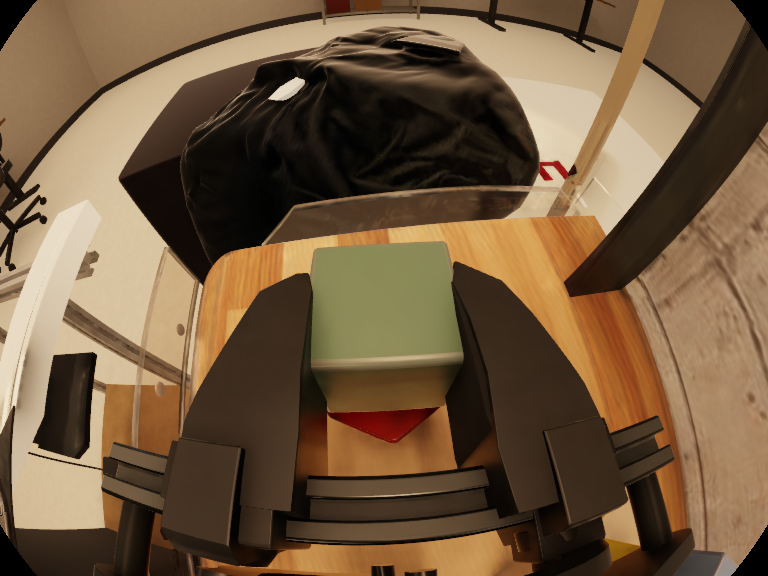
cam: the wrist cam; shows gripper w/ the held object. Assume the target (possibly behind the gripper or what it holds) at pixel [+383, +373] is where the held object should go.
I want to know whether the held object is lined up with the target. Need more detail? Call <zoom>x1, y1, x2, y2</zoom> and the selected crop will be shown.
<zoom>260, 240, 520, 500</zoom>
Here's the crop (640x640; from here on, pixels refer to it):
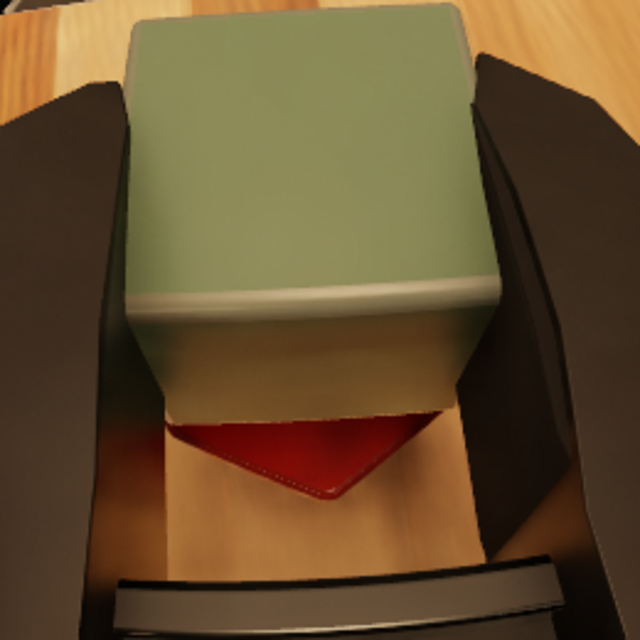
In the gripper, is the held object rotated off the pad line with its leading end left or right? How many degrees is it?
2° right
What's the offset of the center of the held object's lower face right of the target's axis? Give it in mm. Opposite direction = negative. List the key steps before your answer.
Leading end at (306, 293), target at (304, 328)
Gap along the axis ≈ 13.6 mm
Pushed straight on, it lands at (308, 325)
Its miss has a component of 4.6 px right
Scale that way ≈ 8.13 px/mm
Offset = 4.6 / 8.13 = 0.6 mm
So: 0.6
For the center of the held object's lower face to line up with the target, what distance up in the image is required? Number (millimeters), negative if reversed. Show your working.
Leading end at (306, 293), target at (304, 328)
Gap along the axis ≈ 13.6 mm
Pushed straight on, it lands at (308, 325)
Its miss has a component of 3.0 px up in the image
Scale that way ≈ 7.77 px/mm
Offset = 3.0 / 7.77 = 0.4 mm
So: -0.4
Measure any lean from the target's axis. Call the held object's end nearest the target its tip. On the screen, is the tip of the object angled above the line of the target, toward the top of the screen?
No
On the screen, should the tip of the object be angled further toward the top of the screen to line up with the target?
Yes
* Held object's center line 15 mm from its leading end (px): (301, 222)
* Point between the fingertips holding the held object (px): (301, 168)
